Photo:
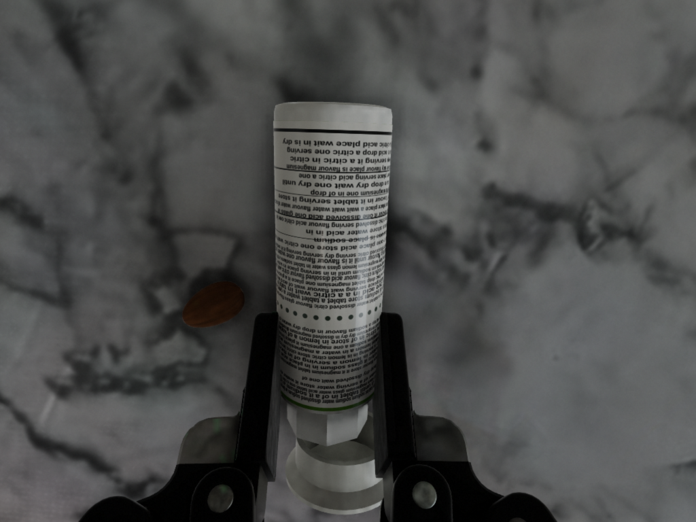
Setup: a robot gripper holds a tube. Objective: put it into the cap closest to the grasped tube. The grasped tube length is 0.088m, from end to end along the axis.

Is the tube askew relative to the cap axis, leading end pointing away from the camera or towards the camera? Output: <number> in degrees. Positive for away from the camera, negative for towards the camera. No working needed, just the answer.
3
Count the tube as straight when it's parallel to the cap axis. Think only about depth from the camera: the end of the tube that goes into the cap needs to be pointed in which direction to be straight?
Toward the camera
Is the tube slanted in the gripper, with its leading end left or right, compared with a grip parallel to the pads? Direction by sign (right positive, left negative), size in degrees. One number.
1
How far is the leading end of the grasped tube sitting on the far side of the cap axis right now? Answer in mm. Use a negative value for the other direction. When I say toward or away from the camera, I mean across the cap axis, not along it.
-0.3
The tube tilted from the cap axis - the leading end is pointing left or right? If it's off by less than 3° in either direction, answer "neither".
neither
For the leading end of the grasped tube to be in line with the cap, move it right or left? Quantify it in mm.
right, 5.1 mm
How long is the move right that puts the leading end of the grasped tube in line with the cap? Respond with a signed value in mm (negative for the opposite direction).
5.1
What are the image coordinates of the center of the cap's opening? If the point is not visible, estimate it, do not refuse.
(343, 432)
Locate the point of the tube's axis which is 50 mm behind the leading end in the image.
(330, 258)
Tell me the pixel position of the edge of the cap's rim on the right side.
(385, 433)
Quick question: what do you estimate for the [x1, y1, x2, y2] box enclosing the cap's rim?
[302, 409, 385, 461]
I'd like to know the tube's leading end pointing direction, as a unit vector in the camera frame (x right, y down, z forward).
[-0.03, 0.96, 0.28]
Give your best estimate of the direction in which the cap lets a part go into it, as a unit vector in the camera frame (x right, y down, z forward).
[-0.03, 0.97, 0.23]
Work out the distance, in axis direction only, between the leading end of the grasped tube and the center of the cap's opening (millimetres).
4.7 mm
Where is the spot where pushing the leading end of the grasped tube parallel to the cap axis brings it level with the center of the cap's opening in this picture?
(326, 432)
